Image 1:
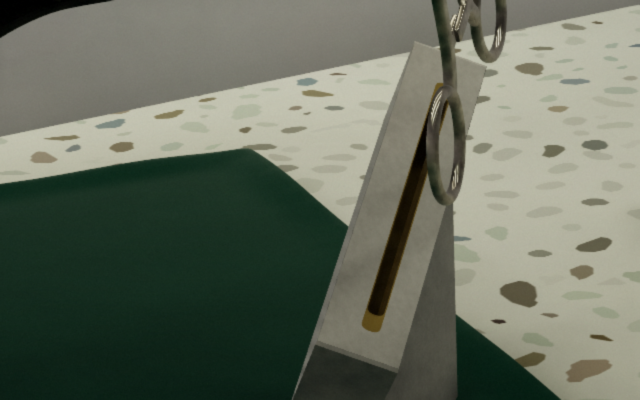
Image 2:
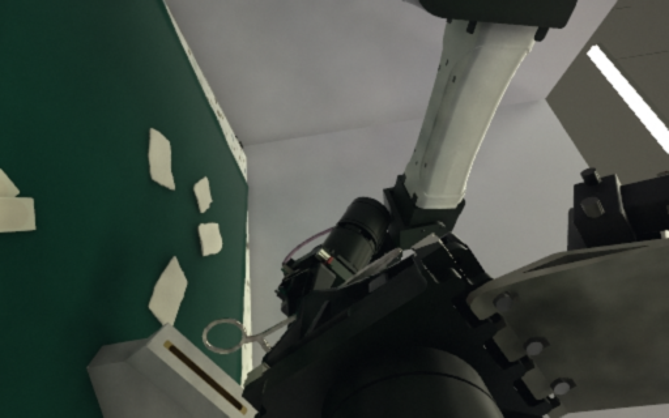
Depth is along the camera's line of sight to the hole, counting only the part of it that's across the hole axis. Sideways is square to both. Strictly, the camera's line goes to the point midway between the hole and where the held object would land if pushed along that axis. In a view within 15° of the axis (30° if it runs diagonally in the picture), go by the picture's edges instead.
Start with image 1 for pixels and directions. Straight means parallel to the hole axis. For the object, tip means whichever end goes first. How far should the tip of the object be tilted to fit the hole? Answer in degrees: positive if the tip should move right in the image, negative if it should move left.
-27.3°

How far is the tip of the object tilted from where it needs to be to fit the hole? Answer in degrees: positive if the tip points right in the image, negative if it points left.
+27.3°

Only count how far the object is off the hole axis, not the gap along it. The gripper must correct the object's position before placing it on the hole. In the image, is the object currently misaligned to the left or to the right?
To the right

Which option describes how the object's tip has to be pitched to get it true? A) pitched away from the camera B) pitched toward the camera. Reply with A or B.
A

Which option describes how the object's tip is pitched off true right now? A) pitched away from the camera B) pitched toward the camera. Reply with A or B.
B
